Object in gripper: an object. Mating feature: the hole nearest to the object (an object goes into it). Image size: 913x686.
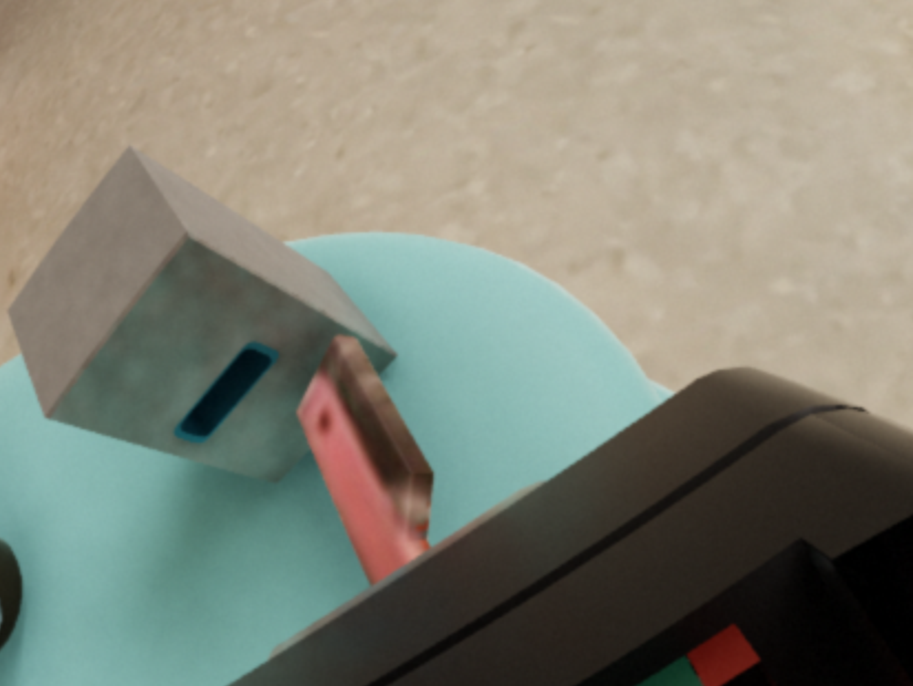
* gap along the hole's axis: 4.0 mm
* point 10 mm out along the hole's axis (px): (250, 434)
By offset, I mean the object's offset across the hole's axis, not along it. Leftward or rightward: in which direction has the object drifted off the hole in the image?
Rightward
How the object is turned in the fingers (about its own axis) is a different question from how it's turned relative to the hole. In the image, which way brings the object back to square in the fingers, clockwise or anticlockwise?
clockwise
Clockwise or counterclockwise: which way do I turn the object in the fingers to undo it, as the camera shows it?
clockwise
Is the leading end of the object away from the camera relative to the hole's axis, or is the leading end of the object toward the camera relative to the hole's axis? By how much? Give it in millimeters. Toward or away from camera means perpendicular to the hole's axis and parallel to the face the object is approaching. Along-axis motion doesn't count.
away, 5.7 mm
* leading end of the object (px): (323, 373)
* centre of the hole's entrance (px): (225, 394)
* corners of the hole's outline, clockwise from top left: (247, 345), (275, 359), (205, 438), (176, 429)
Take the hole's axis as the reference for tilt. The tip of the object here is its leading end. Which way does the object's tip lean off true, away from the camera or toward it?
Away
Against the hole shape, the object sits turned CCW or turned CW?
CCW
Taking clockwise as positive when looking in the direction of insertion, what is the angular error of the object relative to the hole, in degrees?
-22°
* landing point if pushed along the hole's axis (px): (313, 358)
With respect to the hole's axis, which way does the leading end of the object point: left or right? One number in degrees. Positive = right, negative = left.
8
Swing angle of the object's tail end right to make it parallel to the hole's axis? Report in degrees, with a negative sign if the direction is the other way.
8
